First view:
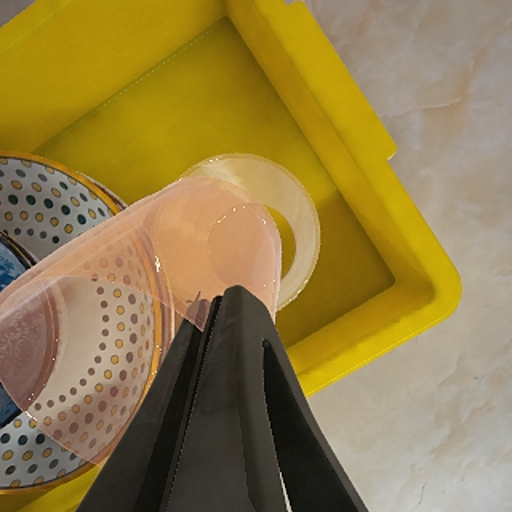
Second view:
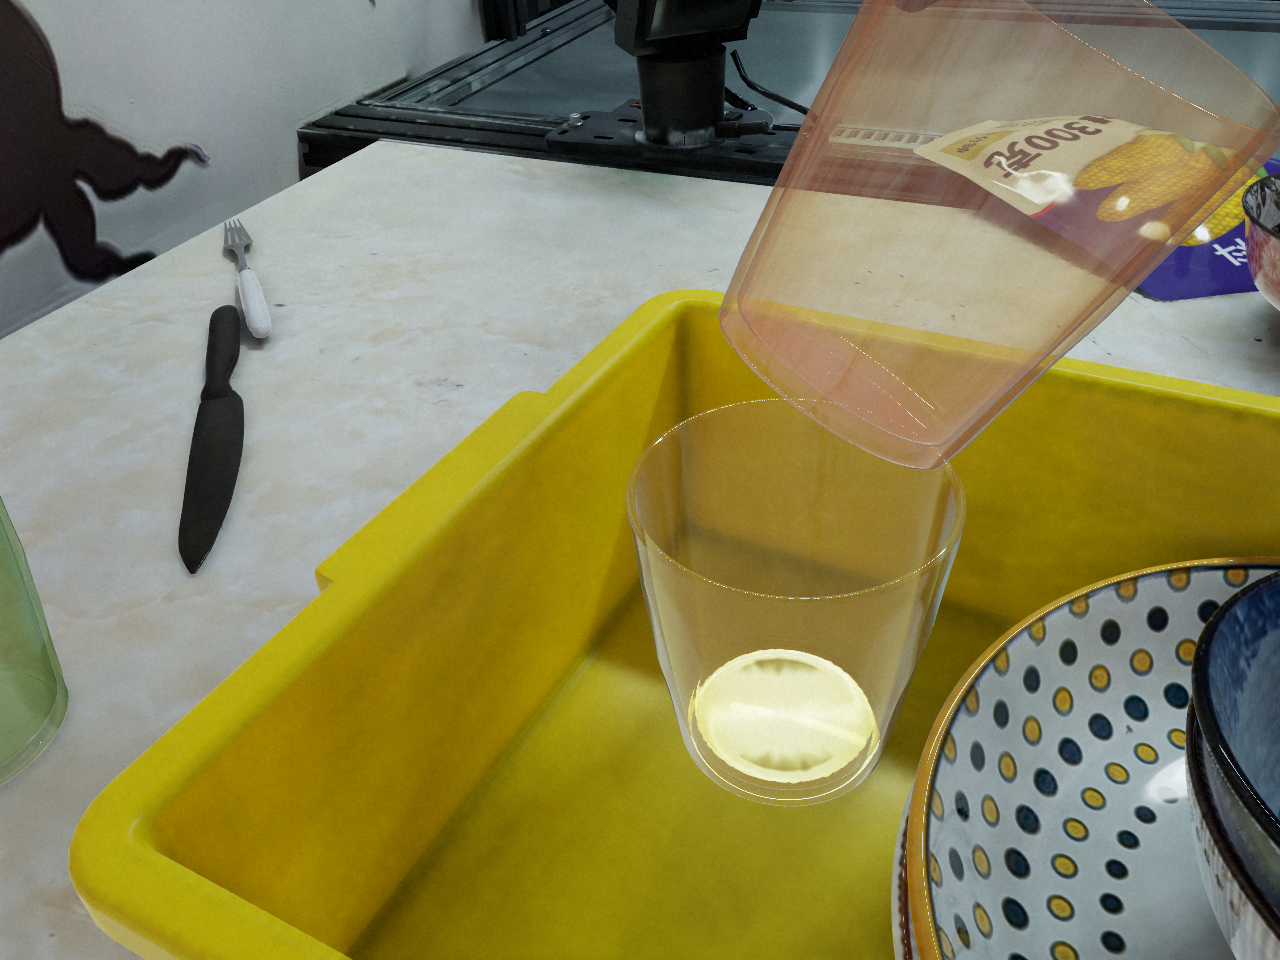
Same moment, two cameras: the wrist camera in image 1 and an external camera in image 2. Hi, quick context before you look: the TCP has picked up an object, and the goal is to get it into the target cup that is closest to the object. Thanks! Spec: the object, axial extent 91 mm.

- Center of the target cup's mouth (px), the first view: [234, 237]
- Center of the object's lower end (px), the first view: [212, 243]
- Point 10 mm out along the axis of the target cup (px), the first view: [231, 236]
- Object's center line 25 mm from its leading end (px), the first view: [193, 273]
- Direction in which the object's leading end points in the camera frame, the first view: [0.26, -0.55, 0.79]
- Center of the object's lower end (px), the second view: [828, 387]
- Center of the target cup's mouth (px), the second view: [792, 486]
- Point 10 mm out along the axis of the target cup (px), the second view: [793, 453]
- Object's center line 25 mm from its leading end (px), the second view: [893, 297]
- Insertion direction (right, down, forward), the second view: [0.06, 0.80, 0.60]
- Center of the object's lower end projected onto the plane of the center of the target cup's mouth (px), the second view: [821, 491]
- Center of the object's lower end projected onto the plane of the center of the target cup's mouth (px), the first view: [223, 247]

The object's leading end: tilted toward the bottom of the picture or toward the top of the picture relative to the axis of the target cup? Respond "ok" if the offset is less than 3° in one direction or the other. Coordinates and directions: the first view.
Up

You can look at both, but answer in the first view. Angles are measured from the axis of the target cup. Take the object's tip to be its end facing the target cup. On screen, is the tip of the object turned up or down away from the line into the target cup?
up

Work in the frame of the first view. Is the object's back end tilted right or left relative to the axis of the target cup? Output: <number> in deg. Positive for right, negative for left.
-9.4

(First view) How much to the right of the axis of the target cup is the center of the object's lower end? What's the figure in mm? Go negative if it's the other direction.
-5.7

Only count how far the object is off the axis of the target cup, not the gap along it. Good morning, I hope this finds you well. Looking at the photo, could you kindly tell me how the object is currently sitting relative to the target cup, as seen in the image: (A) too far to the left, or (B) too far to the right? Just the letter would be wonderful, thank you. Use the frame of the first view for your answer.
A

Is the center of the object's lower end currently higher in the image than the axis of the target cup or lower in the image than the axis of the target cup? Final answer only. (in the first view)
Lower
